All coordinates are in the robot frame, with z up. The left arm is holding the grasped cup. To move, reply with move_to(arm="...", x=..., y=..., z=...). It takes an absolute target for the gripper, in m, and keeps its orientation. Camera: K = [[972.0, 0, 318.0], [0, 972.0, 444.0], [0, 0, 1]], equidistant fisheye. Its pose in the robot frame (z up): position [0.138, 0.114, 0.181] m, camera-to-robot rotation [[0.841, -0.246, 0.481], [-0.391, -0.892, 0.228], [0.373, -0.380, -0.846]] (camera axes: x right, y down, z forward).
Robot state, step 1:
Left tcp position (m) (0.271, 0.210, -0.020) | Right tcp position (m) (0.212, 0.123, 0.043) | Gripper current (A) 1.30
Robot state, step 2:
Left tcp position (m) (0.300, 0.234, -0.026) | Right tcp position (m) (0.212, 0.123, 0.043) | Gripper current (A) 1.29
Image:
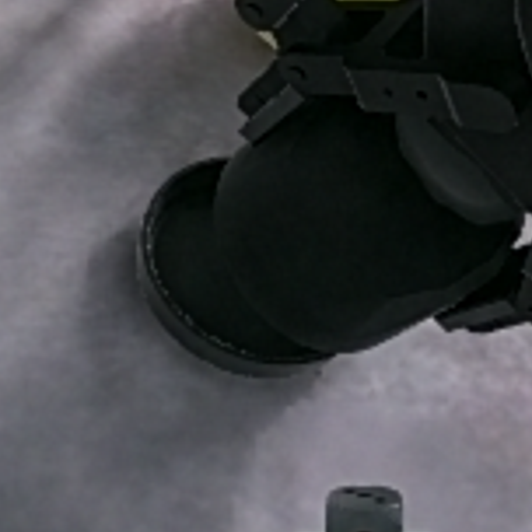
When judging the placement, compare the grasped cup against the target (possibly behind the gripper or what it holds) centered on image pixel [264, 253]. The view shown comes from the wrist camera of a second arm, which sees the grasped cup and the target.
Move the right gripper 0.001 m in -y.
move_to(arm="right", x=0.212, y=0.122, z=0.043)

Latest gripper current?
1.29 A
